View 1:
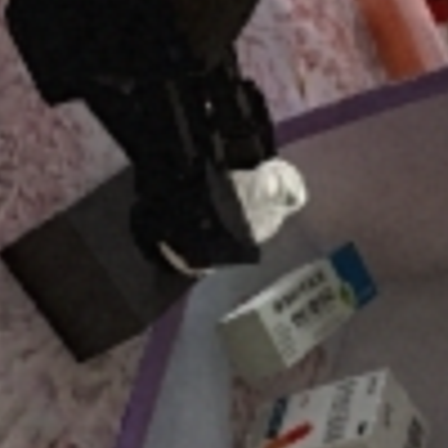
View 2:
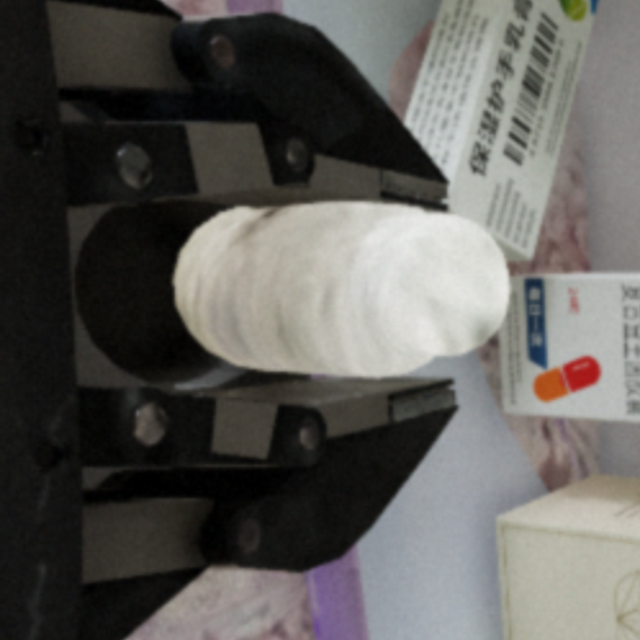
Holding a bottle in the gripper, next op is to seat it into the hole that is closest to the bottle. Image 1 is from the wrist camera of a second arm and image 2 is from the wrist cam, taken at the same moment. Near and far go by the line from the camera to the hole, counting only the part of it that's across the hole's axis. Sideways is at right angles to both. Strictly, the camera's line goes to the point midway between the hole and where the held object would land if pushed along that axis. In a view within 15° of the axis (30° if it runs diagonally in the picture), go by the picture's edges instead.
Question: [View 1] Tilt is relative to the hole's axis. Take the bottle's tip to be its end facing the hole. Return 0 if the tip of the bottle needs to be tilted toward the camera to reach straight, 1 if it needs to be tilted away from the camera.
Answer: 0

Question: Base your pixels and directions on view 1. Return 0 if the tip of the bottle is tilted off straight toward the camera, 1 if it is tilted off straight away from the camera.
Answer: 1

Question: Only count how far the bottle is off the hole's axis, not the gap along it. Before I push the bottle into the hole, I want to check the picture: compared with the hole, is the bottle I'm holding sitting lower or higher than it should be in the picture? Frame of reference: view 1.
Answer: lower

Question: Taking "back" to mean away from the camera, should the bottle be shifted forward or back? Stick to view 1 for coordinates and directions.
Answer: forward

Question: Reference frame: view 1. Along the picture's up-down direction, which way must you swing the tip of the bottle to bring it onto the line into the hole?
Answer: Upward

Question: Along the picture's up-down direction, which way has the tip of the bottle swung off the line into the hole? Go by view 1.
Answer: Downward
